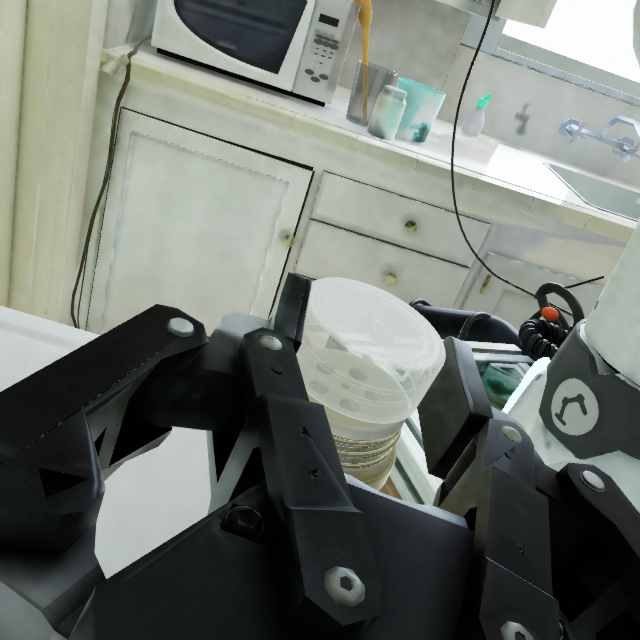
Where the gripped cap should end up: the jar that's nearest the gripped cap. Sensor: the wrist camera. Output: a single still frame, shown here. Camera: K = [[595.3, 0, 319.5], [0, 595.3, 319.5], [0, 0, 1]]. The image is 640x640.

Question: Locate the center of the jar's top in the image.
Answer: [345, 385]

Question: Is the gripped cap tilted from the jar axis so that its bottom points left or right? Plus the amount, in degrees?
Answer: left, 6°

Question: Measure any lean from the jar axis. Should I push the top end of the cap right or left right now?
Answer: Left

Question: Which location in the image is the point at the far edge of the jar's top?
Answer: [357, 354]

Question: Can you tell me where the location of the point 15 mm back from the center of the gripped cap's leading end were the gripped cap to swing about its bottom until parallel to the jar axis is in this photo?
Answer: [366, 326]

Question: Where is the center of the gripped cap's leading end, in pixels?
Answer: [350, 369]

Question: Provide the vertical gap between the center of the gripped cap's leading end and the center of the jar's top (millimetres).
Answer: 5 mm

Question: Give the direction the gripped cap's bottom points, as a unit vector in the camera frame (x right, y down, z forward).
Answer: [-0.38, 0.79, 0.48]

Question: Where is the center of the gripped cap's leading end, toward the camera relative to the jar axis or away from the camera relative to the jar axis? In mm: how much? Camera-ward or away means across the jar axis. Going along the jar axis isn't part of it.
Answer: away, 2 mm

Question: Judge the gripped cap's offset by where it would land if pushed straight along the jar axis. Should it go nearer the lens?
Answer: Yes

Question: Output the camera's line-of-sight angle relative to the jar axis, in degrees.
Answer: 57°

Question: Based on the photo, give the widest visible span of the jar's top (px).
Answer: 135 px

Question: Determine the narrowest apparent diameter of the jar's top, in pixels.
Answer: 73 px

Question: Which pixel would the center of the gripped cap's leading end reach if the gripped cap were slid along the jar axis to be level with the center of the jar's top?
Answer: [345, 381]

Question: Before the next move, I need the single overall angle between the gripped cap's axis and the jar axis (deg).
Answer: 6°
